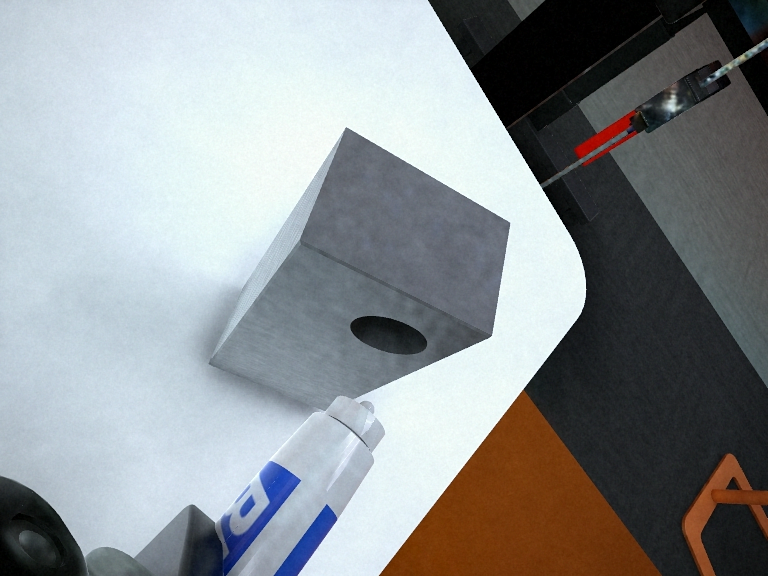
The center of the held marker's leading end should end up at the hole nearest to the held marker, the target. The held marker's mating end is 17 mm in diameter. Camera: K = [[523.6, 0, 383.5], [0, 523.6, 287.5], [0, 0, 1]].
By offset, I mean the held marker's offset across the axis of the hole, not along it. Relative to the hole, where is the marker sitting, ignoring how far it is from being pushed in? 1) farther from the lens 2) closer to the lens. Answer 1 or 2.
2

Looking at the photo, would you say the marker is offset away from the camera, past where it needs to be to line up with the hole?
No

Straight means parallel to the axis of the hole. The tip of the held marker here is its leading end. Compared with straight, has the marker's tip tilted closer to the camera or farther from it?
Farther from the camera.

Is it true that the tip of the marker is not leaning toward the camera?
Yes

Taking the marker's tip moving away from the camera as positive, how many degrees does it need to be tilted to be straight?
-4°

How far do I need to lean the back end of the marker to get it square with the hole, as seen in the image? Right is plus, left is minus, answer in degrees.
22°

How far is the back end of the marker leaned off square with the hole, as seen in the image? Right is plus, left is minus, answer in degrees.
-22°

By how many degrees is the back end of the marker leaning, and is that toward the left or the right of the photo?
22°, toward the left.
